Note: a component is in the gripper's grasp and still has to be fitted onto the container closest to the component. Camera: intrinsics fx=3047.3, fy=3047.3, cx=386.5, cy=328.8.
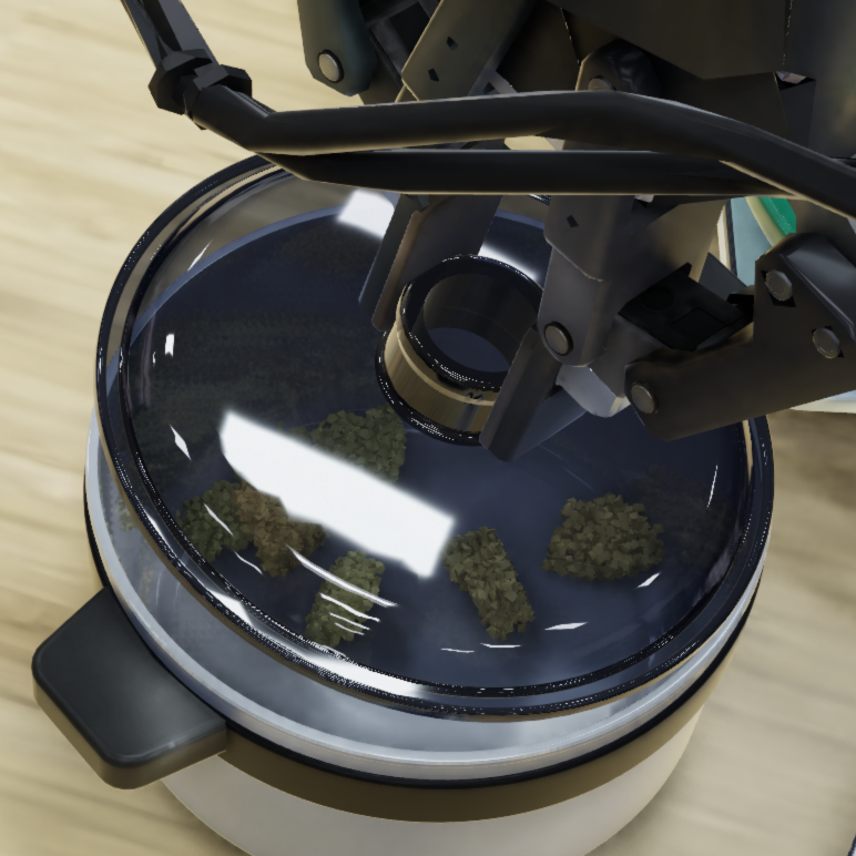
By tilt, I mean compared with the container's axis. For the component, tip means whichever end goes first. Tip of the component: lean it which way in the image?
Right
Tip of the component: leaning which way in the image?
Left
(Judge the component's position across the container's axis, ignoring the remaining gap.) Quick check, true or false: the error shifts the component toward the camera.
False
